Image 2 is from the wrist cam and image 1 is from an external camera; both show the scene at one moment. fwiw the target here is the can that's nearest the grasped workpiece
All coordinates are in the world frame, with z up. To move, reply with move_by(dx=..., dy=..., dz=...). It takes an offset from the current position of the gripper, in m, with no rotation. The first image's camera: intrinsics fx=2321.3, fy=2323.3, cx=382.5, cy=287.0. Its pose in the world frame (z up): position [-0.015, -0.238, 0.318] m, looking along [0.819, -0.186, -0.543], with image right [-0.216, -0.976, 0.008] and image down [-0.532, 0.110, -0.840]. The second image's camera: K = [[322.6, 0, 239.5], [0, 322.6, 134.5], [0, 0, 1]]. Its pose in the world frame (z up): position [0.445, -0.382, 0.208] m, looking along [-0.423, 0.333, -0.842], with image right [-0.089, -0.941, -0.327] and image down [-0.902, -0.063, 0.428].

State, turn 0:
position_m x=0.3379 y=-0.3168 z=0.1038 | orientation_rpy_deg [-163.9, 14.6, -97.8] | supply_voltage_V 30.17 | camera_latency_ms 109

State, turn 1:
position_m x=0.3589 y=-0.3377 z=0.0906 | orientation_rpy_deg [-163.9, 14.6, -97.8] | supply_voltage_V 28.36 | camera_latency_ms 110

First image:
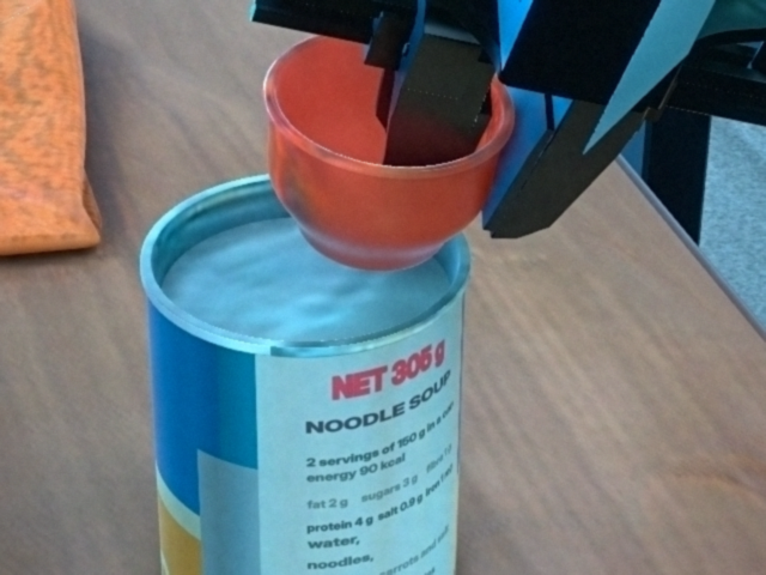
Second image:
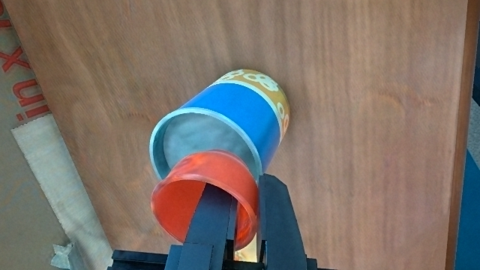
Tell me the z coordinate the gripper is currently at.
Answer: 0.0906 m
